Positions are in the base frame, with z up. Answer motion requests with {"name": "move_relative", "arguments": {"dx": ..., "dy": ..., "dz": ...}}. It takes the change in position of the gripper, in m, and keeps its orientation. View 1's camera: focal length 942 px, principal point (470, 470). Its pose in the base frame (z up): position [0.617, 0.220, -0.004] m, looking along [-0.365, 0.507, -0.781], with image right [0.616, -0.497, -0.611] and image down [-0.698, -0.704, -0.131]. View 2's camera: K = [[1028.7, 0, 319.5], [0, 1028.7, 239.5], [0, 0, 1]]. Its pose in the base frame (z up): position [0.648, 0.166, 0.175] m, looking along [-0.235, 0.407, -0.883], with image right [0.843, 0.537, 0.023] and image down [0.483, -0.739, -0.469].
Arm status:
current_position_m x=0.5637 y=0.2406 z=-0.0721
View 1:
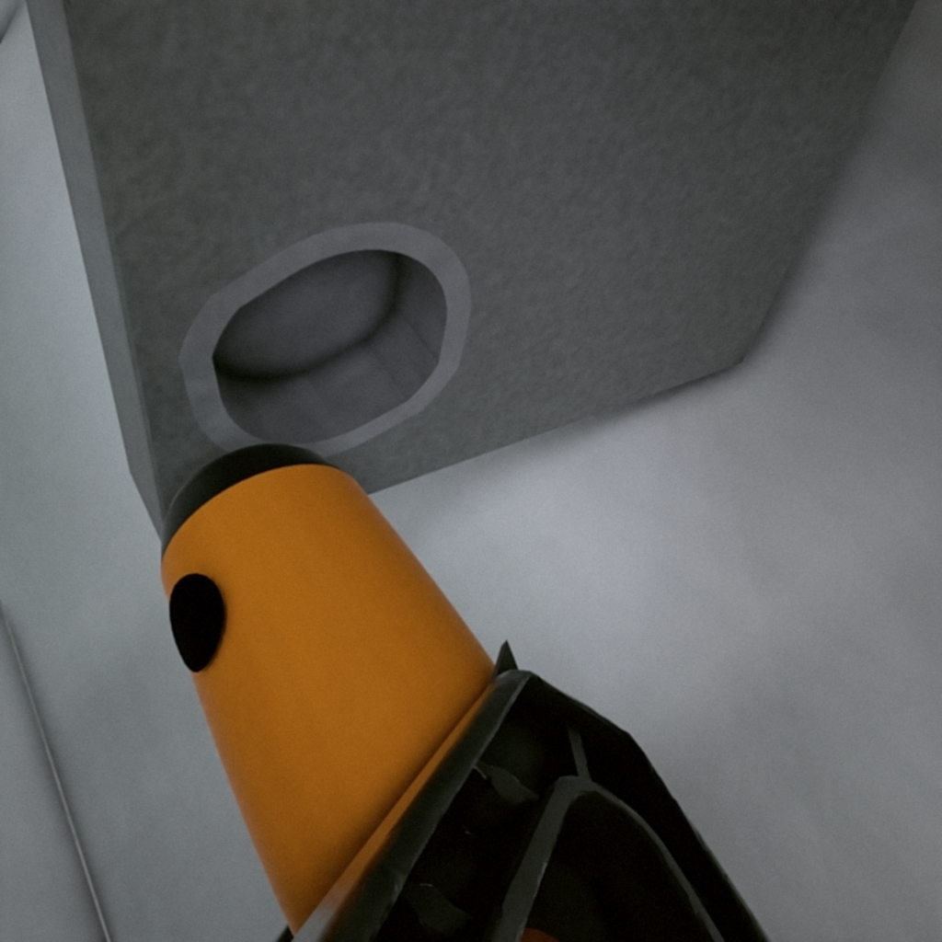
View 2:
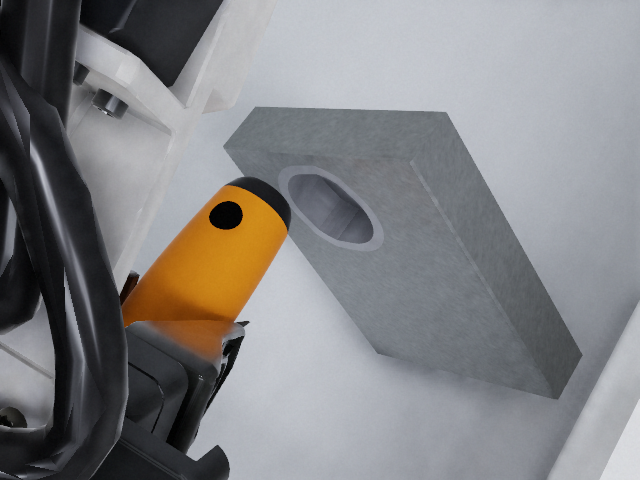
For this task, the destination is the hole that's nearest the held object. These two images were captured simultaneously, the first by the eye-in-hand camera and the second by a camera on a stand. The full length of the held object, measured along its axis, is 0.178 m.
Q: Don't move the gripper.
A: {"name": "move_relative", "arguments": {"dx": 0.0000, "dy": 0.0000, "dz": 0.0000}}
